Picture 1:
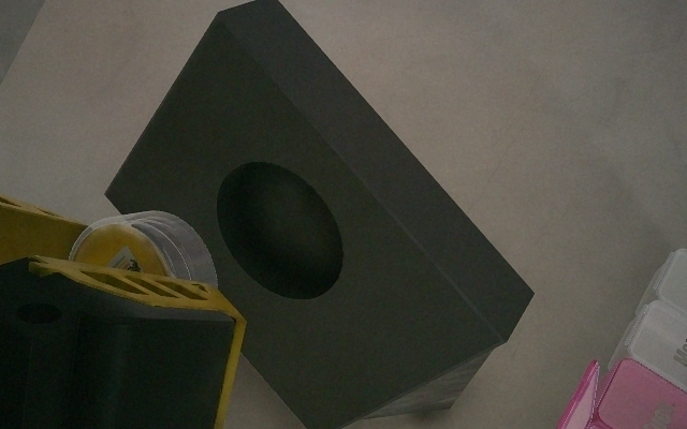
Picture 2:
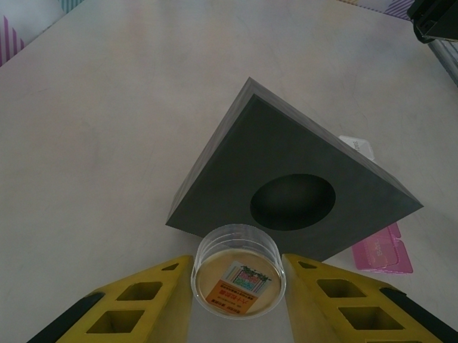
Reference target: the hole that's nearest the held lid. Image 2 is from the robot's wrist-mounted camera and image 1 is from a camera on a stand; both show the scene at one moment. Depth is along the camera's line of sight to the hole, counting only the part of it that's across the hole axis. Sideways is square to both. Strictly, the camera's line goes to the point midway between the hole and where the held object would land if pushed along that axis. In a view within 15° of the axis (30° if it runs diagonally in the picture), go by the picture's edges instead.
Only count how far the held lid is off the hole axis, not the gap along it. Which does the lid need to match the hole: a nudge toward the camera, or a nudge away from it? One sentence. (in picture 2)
It needs a nudge toward the camera.
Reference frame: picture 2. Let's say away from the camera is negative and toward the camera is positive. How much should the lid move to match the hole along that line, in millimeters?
+14 mm
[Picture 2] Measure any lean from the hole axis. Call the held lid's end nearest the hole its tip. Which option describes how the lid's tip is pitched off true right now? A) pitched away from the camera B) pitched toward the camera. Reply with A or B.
A
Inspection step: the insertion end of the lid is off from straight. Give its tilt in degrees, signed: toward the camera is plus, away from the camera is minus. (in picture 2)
-20.5°
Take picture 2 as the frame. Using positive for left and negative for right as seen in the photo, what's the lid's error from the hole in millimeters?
+29 mm
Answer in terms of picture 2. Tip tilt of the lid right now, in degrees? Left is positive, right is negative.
+2.5°
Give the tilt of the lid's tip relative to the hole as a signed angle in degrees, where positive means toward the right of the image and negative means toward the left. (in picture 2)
-2.5°
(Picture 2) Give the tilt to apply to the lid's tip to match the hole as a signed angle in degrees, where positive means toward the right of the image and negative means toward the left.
+2.5°
